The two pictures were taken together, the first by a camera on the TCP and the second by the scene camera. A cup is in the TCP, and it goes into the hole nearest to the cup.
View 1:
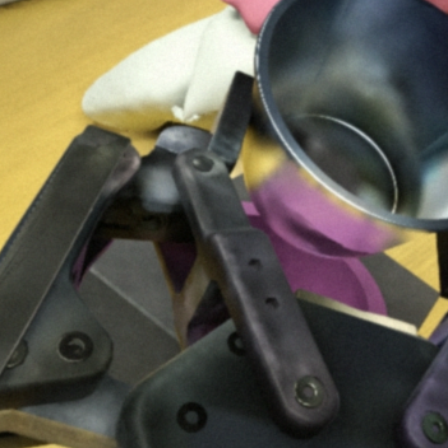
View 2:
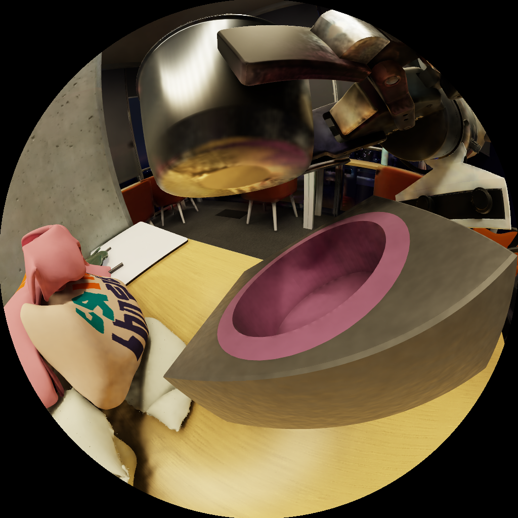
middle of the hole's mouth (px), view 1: [282, 278]
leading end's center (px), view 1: [325, 180]
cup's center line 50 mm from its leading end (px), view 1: [396, 97]
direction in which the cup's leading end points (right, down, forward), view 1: [-0.42, 0.41, 0.81]
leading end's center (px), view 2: [235, 179]
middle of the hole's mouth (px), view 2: [301, 267]
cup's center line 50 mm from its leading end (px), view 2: [223, 87]
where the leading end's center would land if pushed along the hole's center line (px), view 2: [301, 272]
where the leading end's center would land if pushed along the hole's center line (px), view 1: [274, 272]

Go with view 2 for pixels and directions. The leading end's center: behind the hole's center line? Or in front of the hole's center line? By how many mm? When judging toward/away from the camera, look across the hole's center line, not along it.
in front, 4 mm

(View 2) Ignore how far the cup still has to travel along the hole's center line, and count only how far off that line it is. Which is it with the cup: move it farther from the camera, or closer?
Move it farther from the camera, 4 mm.

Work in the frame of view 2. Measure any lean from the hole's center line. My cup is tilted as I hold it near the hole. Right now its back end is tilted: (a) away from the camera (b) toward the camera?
a

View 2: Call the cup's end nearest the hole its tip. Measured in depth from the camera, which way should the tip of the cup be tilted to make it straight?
Away from the camera

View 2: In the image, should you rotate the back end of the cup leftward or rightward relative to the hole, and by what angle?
Leftward, 27.0°
